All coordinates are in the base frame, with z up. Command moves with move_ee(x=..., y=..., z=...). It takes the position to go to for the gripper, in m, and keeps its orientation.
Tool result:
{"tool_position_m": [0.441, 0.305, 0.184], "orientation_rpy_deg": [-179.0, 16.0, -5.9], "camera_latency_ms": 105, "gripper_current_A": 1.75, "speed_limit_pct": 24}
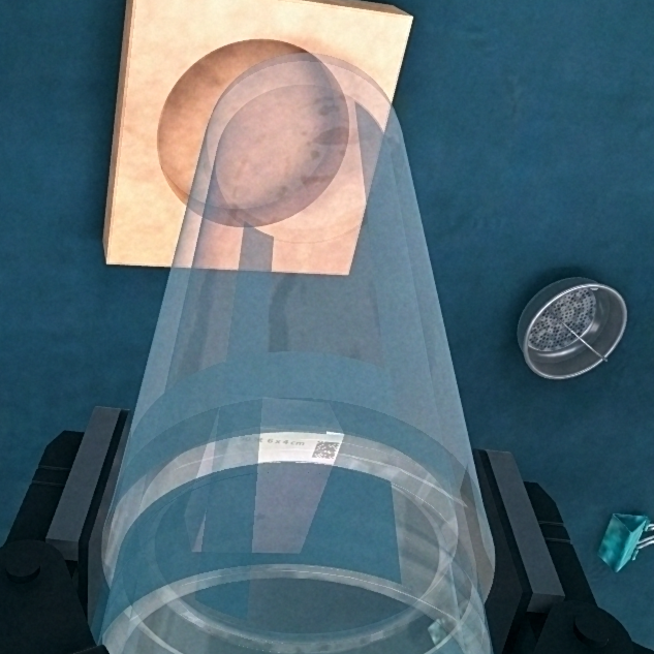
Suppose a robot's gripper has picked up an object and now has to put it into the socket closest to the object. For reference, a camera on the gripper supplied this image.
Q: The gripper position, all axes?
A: [0.441, 0.305, 0.184]
